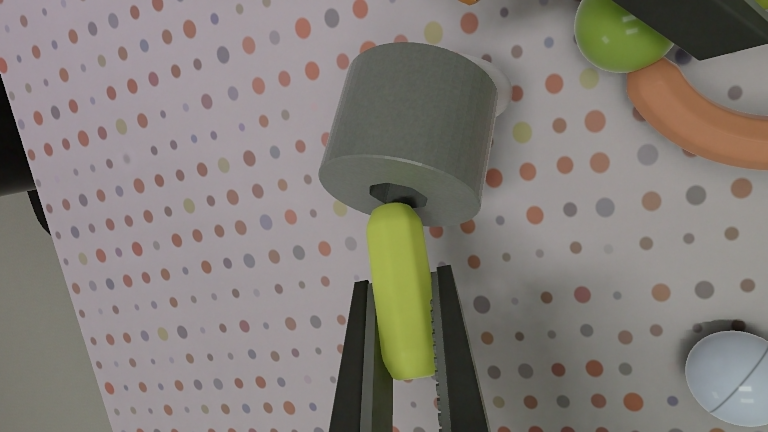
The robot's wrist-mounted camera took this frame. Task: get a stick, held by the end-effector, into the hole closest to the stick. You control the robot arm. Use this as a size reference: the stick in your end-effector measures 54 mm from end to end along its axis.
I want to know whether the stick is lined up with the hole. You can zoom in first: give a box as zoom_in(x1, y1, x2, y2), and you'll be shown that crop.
zoom_in(240, 130, 520, 410)
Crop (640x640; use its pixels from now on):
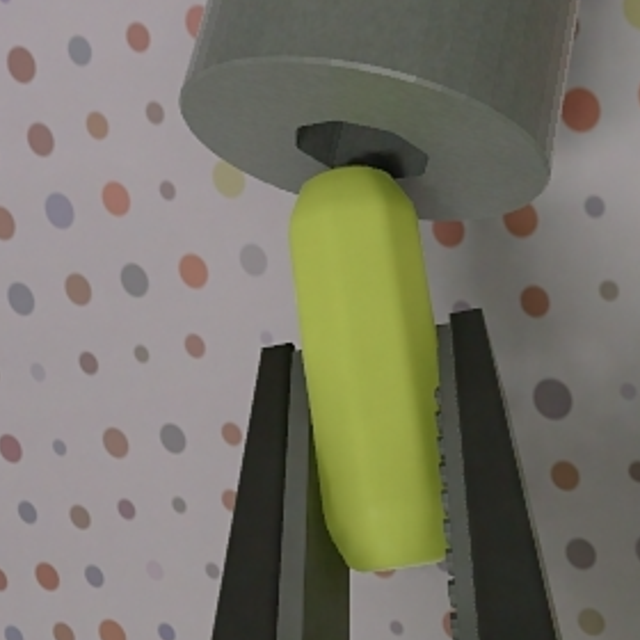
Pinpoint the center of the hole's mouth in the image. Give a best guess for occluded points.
(361, 151)
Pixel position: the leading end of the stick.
(345, 179)
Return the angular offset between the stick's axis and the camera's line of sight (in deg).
69
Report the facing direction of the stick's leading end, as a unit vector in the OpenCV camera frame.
[-0.13, -0.93, 0.34]
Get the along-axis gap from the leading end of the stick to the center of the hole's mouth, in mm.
3
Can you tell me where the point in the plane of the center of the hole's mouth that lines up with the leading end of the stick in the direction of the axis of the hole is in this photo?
(349, 161)
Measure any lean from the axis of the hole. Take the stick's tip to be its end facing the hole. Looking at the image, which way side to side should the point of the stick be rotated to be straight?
Right
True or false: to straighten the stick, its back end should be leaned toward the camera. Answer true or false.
false
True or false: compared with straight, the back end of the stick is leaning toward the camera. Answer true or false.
true
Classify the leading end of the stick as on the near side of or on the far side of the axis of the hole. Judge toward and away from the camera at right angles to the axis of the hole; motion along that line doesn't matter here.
far side
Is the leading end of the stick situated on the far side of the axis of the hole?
yes
